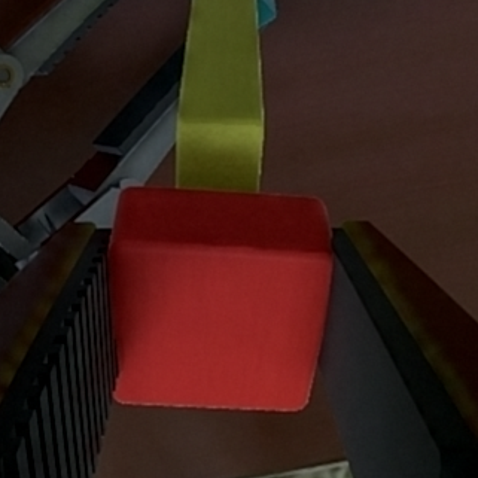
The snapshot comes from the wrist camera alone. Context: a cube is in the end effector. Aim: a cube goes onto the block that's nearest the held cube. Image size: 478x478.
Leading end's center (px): (215, 270)
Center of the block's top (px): (217, 199)
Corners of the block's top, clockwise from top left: (175, 122), (265, 125), (252, 266), (174, 264)
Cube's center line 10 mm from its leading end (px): (216, 313)
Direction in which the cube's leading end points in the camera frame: [-0.03, -0.69, 0.73]
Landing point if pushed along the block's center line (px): (216, 220)
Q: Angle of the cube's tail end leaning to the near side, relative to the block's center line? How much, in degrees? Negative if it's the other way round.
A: 4.0
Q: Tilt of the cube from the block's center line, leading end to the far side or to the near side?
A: Far side
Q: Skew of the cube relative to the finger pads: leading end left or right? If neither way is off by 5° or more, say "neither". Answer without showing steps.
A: neither
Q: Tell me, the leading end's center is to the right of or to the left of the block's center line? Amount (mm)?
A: 0.0 mm
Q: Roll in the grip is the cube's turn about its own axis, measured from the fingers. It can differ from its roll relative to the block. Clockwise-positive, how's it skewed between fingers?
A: +4.4°
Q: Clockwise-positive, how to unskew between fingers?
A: -4.4°
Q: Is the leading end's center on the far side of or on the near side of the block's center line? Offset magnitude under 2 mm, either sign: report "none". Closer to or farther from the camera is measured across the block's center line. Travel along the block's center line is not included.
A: Far side
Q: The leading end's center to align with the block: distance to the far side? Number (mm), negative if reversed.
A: -4.3
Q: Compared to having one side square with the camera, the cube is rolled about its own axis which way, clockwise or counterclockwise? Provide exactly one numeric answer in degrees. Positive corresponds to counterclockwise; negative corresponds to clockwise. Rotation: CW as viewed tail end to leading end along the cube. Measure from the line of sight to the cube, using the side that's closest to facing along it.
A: -4.9
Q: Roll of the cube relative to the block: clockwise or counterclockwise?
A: Clockwise
